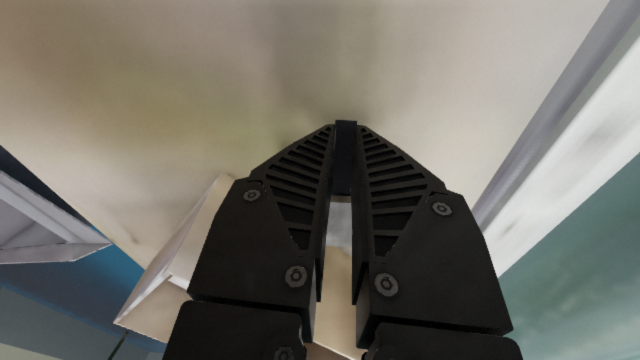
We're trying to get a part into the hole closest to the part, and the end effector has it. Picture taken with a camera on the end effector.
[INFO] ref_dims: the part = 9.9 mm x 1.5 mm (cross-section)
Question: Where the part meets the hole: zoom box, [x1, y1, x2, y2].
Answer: [300, 120, 400, 220]
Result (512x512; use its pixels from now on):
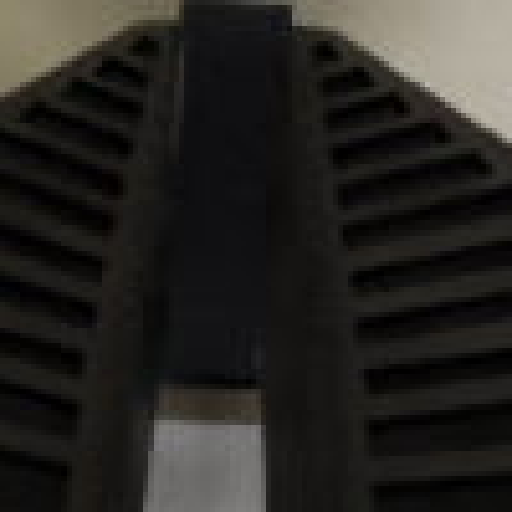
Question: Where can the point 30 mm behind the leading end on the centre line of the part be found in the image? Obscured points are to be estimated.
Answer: (230, 88)
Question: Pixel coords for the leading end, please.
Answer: (209, 371)
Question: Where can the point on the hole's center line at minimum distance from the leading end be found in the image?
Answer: (208, 369)
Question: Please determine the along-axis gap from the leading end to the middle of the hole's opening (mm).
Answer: 1.3 mm
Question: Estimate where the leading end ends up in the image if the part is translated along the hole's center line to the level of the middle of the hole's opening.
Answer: (209, 381)
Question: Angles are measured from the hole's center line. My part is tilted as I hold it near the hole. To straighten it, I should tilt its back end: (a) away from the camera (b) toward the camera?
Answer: b
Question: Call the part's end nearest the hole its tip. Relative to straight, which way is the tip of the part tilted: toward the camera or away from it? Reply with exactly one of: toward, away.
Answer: toward
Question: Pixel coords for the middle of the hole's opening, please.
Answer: (207, 378)
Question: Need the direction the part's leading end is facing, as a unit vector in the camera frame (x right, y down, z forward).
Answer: [-0.02, 0.90, 0.43]
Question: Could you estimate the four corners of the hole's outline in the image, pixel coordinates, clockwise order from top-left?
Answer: (156, 368), (259, 372), (259, 388), (155, 384)
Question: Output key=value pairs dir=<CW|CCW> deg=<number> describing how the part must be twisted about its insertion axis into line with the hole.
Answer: dir=CCW deg=10.6
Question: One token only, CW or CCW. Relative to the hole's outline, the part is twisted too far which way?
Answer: CW
